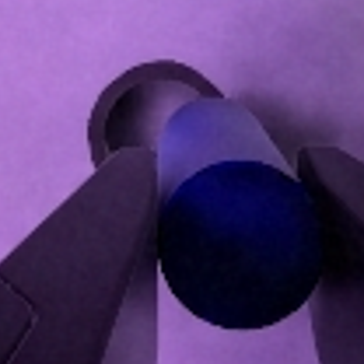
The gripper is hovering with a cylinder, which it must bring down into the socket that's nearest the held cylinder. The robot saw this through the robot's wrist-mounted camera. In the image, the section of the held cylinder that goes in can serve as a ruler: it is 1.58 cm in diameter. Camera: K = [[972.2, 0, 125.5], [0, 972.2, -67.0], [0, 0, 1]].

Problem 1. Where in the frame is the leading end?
(212, 151)
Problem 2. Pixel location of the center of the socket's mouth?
(161, 135)
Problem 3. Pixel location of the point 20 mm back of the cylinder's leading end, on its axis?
(220, 179)
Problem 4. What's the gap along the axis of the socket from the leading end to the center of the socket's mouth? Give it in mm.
Hard to tell from nearly end-on: probably 0 to 16 mm. A look from the side would help.
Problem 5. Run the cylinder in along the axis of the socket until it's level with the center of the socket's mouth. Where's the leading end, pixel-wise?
(207, 142)
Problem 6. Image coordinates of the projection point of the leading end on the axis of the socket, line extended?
(163, 145)
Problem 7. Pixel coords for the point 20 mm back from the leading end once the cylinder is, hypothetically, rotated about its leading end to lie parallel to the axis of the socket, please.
(232, 193)
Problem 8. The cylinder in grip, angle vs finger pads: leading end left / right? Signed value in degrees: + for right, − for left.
1.2
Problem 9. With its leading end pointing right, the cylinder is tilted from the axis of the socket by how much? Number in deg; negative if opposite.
4.2
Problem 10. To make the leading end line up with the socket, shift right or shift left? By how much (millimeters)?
7 mm left
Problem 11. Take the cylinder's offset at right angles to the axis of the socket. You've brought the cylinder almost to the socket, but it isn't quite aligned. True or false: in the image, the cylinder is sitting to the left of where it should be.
False
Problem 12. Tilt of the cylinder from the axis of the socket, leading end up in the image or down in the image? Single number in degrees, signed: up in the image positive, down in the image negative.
-4.9
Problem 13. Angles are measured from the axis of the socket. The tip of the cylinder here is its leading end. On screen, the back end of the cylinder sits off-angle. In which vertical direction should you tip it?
Down
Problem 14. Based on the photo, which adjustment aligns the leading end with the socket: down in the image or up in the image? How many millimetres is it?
1 mm up
